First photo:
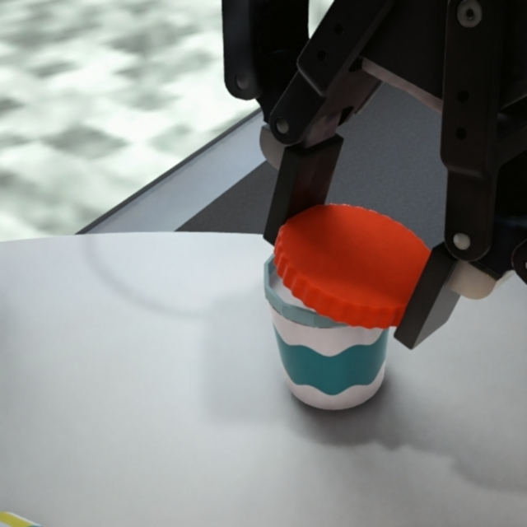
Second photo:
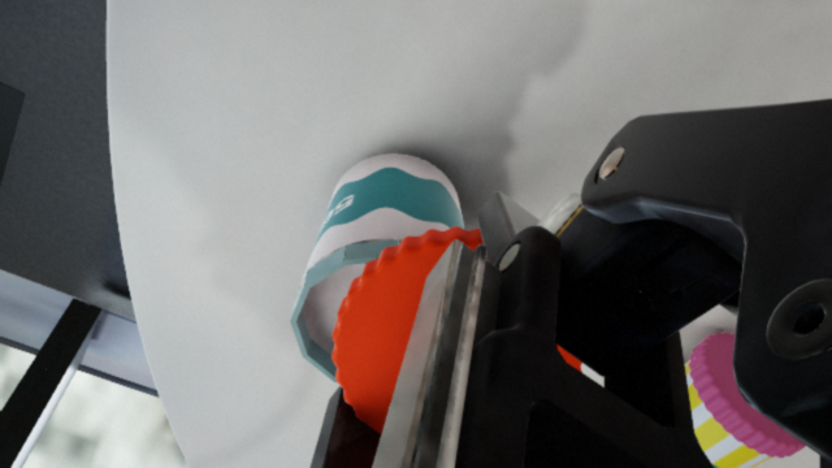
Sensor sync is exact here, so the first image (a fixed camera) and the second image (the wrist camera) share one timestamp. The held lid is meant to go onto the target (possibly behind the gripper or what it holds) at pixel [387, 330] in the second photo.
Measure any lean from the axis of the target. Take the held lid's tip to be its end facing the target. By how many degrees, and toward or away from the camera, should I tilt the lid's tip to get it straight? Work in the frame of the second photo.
17 degrees, toward the camera.
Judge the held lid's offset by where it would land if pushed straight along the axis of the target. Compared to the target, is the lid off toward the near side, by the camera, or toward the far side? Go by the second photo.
Toward the near side, 9.4 mm.
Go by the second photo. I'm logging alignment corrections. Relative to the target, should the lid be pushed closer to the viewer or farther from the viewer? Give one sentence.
It should be pushed farther from the viewer.
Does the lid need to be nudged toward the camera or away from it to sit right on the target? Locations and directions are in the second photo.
Away from it
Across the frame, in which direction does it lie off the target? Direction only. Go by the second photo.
right
